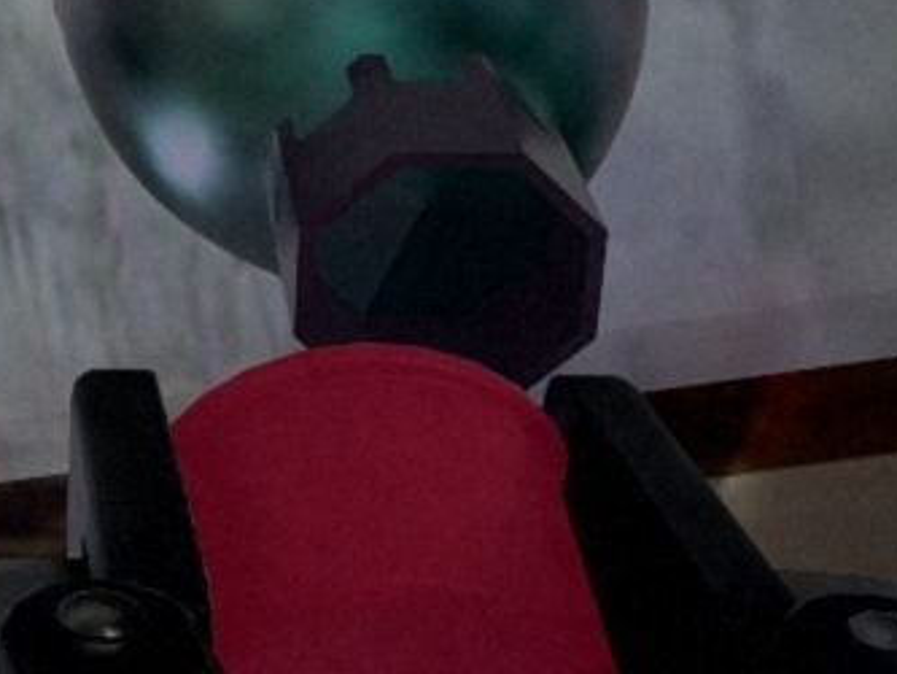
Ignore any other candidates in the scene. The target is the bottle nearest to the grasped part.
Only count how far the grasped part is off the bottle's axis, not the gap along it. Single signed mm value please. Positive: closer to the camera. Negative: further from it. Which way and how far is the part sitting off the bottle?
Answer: -7
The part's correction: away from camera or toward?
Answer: Toward the camera.
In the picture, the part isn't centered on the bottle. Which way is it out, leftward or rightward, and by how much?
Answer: Leftward, 12 mm
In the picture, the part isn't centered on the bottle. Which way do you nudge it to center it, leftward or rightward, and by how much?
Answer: Rightward, 12 mm
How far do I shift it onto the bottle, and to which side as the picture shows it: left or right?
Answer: 12 mm to the right
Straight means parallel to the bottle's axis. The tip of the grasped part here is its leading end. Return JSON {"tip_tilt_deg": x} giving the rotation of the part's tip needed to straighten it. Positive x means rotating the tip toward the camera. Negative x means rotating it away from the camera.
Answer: {"tip_tilt_deg": -9}
